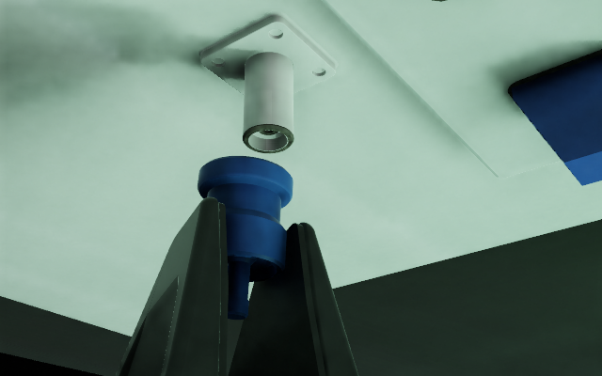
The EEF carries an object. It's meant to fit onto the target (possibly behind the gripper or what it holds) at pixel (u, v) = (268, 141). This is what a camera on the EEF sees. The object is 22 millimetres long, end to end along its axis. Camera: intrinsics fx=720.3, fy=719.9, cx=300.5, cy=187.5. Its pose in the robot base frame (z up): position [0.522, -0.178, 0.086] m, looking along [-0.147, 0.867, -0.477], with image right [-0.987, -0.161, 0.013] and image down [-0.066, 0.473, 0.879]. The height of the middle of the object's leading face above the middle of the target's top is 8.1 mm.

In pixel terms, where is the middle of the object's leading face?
[246, 175]
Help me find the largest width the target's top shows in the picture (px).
51
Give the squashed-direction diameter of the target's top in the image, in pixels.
27
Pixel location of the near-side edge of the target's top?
[268, 126]
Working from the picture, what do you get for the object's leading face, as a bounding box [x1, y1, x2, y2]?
[199, 153, 293, 195]
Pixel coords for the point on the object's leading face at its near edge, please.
[245, 153]
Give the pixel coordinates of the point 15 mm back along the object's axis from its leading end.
[238, 268]
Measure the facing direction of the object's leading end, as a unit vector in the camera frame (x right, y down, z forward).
[0.04, -0.91, 0.42]
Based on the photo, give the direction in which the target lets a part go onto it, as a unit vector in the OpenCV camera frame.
[-0.01, -0.88, 0.48]
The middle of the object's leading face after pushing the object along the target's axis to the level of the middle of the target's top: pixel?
[247, 131]
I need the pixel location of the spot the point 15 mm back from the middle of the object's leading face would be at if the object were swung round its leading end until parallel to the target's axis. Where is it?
[244, 266]
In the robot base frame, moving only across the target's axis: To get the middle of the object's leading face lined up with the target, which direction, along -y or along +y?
+y
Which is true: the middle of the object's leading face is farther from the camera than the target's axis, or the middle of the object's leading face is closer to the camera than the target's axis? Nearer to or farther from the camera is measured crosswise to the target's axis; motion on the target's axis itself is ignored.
closer
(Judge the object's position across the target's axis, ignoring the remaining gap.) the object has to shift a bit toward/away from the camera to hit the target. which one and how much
away, 3 mm
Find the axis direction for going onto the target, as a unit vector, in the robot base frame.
[0.00, 0.00, -1.00]
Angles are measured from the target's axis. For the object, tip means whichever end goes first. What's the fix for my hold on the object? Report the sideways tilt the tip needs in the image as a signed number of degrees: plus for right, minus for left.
-3.0°
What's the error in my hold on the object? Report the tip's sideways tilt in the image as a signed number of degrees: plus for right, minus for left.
3.0°
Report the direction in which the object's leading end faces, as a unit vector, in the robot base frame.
[-0.04, -0.07, -1.00]
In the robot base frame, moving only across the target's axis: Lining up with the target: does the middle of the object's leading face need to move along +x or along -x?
-x
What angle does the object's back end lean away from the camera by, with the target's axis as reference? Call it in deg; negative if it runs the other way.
4.0
